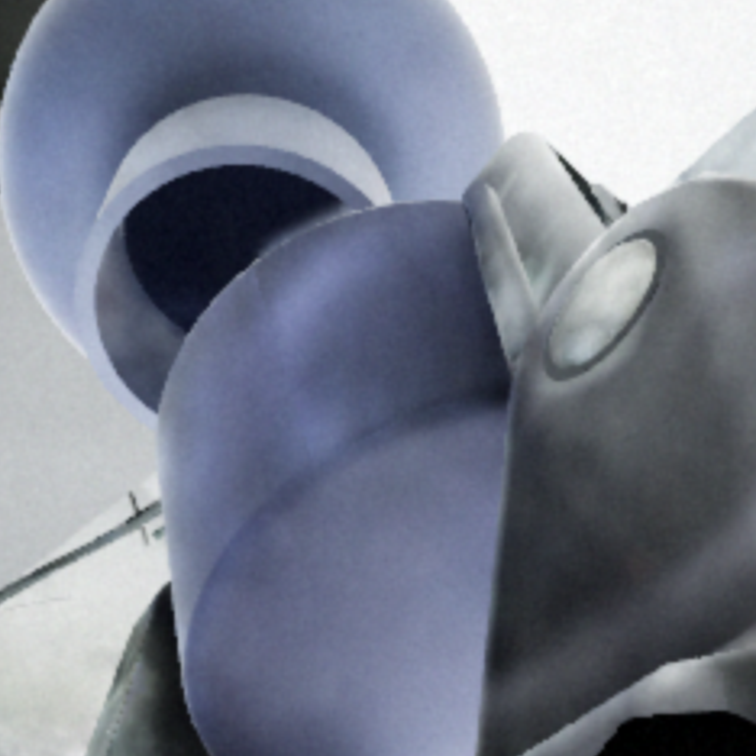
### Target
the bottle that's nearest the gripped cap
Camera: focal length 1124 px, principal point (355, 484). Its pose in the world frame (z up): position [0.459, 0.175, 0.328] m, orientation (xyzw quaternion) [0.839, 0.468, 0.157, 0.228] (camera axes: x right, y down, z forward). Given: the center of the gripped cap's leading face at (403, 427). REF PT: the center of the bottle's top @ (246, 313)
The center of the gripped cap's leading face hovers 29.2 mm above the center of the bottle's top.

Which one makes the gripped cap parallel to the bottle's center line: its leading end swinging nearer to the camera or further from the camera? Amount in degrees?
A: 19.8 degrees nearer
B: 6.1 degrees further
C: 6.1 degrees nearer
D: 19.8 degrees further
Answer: B
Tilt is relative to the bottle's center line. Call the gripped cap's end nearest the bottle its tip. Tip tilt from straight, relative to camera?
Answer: 6.1° toward the camera.
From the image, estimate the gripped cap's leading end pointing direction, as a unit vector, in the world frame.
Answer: [-0.17, -0.09, -0.98]
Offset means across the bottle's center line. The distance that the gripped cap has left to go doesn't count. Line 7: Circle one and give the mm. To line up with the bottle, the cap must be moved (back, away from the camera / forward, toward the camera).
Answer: Back, away from the camera, 1 mm
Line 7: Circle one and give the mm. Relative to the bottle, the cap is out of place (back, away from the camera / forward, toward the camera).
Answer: Forward, toward the camera, 1 mm
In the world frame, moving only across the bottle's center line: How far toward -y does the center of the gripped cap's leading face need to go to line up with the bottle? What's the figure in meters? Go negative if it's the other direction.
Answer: +0.013
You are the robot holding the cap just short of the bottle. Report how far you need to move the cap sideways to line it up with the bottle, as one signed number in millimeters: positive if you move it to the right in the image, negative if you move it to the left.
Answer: -15 mm
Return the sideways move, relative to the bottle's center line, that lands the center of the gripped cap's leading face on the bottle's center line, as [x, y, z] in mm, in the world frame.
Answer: [-6.0, -13.3, 0.0]
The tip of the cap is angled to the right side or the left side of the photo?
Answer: It is angled to the left side.
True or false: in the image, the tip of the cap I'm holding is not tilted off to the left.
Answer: False
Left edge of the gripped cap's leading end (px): (156, 461)
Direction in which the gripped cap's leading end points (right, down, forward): [-0.21, -0.60, 0.77]
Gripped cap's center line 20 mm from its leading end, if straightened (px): (427, 564)
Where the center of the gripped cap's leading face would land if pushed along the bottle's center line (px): (379, 296)
